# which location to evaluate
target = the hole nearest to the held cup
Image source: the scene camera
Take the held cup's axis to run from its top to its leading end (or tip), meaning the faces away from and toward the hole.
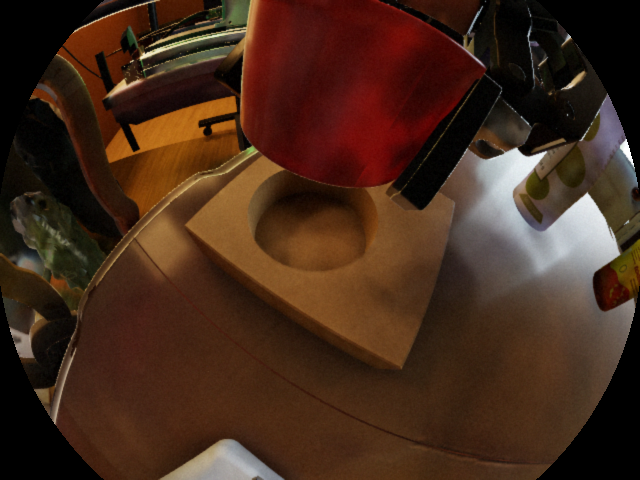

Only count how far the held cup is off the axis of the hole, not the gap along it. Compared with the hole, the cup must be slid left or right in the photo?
Left

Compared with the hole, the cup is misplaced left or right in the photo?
Right

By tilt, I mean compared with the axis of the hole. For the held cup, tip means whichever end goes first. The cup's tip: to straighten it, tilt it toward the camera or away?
Toward, by 2°.

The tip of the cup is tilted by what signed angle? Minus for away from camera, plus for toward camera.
-2°

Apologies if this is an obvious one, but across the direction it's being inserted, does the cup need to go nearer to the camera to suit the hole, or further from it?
nearer

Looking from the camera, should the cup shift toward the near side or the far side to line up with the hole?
Near side

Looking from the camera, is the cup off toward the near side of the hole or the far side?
Far side

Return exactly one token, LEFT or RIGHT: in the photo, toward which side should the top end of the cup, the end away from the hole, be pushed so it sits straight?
LEFT

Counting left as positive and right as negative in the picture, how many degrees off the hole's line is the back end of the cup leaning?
-10°
